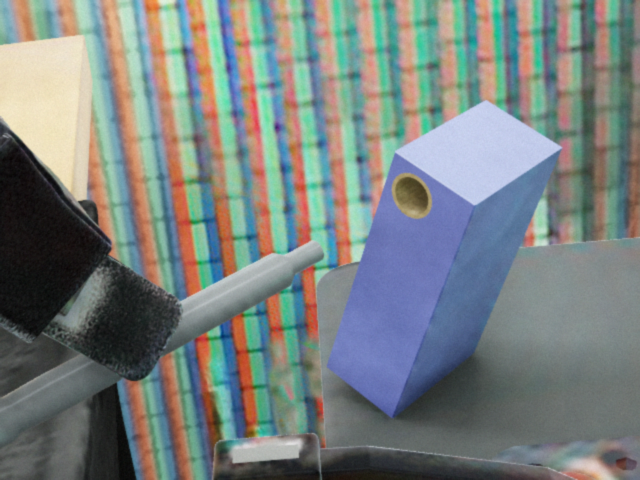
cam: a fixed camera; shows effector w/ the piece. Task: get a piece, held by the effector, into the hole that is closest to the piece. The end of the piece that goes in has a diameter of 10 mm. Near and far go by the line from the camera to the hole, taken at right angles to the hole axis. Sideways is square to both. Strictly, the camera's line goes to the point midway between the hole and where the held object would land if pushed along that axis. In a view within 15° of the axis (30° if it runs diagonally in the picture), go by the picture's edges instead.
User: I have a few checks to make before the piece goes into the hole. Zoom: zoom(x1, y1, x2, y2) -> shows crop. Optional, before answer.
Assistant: zoom(160, 50, 470, 360)
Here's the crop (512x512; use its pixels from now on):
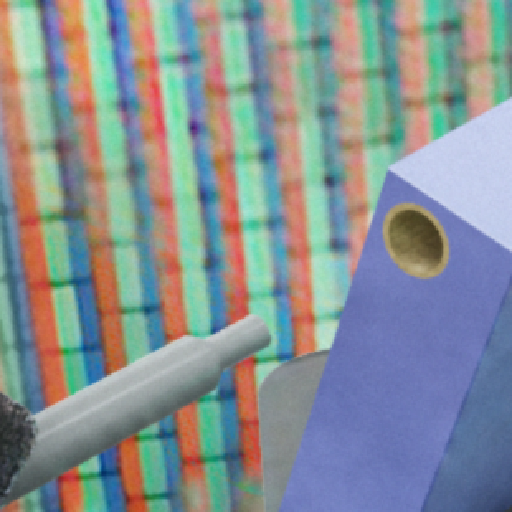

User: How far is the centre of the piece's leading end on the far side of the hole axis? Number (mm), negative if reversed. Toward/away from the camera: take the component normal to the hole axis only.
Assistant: 10

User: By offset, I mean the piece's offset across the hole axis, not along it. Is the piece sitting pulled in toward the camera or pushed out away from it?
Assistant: Pushed out away from the camera, 10 mm.

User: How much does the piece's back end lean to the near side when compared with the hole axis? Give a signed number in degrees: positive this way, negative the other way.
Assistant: -9

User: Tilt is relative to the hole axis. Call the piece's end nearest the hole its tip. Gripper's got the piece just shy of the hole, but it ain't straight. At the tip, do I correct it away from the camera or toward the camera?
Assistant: Away

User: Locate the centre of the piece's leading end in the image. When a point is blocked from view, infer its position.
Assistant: [258, 331]

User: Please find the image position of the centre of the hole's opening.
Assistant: [415, 241]

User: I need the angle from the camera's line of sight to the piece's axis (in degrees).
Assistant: 58

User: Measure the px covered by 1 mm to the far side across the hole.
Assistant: 4.3

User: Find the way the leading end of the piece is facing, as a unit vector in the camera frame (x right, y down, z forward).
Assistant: [0.74, -0.40, 0.54]

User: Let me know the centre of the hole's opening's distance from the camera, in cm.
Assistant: 33.2 cm

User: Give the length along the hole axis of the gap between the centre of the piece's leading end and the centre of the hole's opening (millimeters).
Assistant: 33

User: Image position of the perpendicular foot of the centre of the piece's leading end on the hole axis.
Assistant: [296, 314]

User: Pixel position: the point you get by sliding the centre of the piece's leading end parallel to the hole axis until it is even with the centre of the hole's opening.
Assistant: [377, 258]
